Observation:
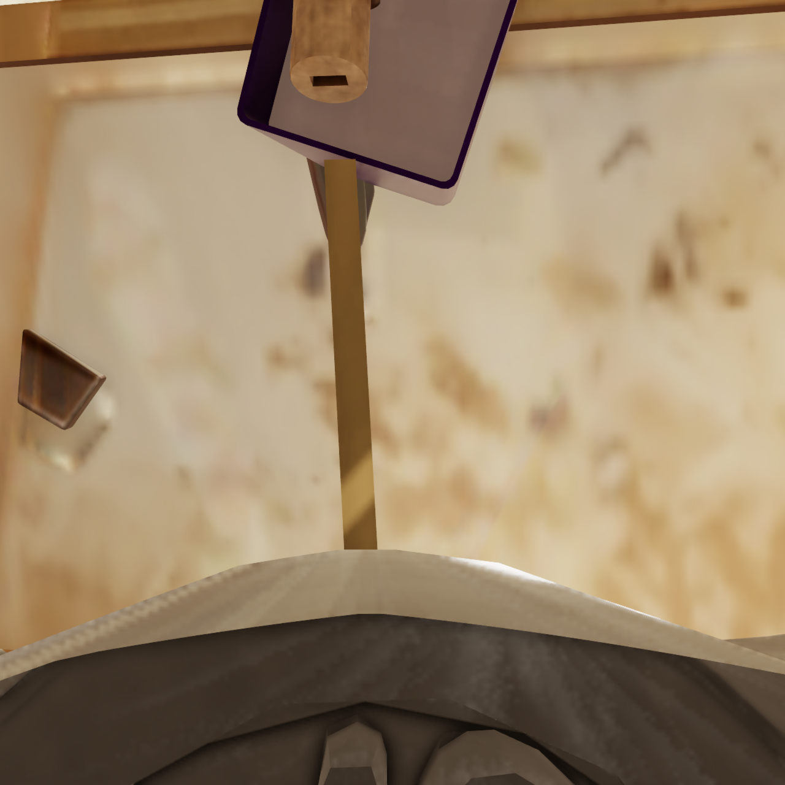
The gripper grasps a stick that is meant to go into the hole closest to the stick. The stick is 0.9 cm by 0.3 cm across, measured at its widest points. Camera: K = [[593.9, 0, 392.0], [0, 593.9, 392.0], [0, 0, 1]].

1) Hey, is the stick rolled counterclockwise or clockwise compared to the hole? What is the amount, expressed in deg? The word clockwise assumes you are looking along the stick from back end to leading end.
10° clockwise

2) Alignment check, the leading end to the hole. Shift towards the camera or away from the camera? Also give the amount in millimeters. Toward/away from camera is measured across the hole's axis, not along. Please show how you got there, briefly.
Leading end at (339, 161), hole at (328, 80)
Gap along the axis ≈ 25.9 mm
Pushed straight in, it lands at (343, 77)
Its miss has a component of 5.1 px towards the camera
Scale that way ≈ 2.11 px/mm
Offset = 5.1 / 2.11 = 2.4 mm
=> 2.4 mm away

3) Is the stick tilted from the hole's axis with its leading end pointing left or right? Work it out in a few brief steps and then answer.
Leading end at (339, 161)
50 mm back along its center line: (349, 333)
If it were straight, that would be at (332, 332)
The difference has a component of 16.5 px right
At about 3.58 px/mm, that's 16.5 / 3.58 = 4.6 mm
Its back end leans asin(4.6 / 50) = 5° that way, so its leading end points left
=> Left

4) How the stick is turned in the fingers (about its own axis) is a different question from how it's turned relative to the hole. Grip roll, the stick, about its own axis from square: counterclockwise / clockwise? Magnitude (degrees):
2° clockwise

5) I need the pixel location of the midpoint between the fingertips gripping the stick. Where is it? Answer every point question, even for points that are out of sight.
(368, 688)

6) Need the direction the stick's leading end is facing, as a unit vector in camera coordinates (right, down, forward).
[-0.06, -0.99, 0.08]

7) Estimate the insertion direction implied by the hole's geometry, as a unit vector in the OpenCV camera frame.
[0.03, -0.99, 0.10]

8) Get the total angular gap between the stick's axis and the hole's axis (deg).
5
